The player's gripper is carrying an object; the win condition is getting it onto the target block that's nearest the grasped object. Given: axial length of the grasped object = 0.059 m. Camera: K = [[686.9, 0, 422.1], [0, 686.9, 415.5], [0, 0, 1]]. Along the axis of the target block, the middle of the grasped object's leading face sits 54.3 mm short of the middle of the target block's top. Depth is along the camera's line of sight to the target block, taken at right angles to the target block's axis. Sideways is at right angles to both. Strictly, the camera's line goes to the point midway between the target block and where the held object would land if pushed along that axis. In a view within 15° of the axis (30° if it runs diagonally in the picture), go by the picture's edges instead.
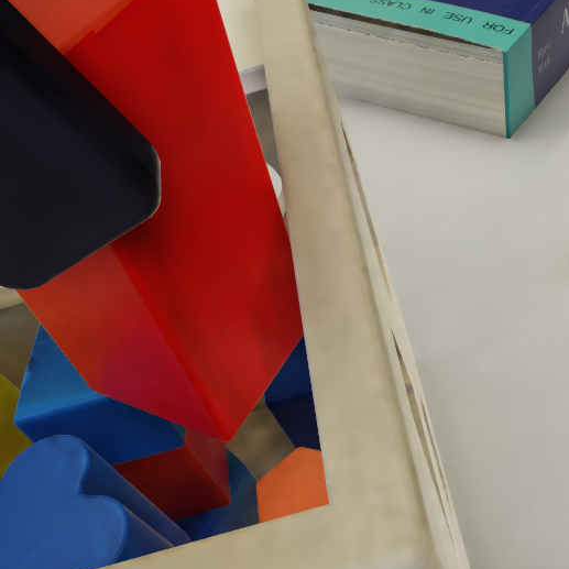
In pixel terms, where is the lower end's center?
(206, 354)

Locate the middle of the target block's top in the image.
(305, 492)

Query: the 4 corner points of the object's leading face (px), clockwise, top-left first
(187, 278), (319, 319), (230, 446), (88, 391)

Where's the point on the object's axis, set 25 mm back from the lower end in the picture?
(148, 244)

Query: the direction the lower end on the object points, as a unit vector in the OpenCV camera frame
[0.08, 0.56, 0.82]

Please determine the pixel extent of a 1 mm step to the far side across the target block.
3.5

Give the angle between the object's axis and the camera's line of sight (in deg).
45

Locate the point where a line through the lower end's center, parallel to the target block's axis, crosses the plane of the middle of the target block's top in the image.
(305, 492)

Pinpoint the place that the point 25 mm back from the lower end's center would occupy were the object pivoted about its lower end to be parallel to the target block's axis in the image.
(131, 249)

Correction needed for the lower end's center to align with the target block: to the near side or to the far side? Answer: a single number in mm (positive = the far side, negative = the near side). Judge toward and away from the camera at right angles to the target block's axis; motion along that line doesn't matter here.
-0.2

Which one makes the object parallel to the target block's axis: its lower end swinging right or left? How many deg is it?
5° right
